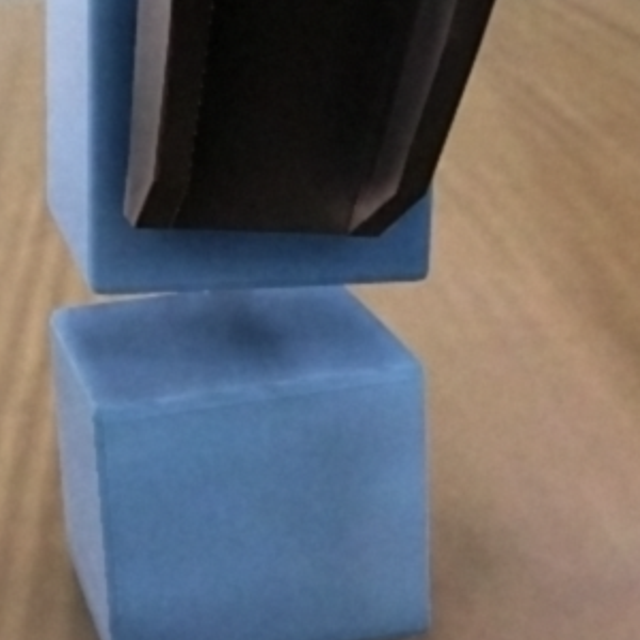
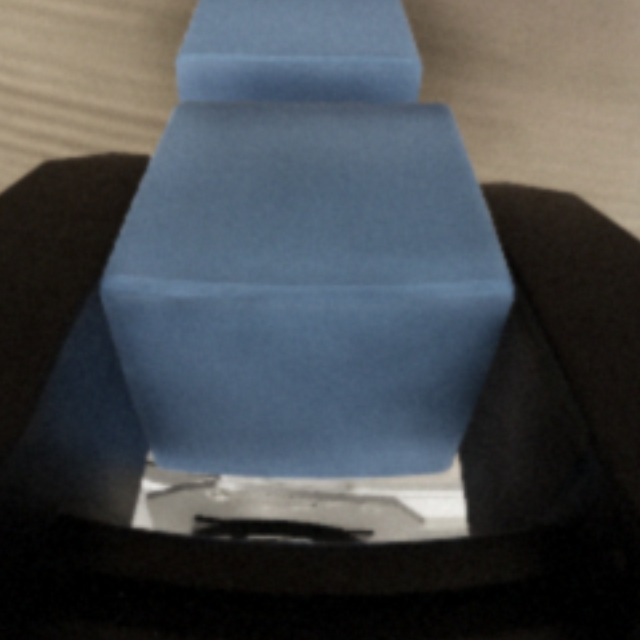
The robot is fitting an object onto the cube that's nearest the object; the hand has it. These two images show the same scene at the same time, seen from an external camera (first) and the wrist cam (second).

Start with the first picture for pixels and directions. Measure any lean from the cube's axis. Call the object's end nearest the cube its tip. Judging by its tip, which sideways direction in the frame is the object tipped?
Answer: Left
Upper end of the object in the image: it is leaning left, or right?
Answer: right
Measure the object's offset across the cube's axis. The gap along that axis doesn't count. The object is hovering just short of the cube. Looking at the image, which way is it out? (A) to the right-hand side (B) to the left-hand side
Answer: A
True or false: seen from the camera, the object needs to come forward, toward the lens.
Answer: False
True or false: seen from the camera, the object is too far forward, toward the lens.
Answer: True
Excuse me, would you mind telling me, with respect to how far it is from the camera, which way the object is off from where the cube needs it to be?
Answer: Too near the camera
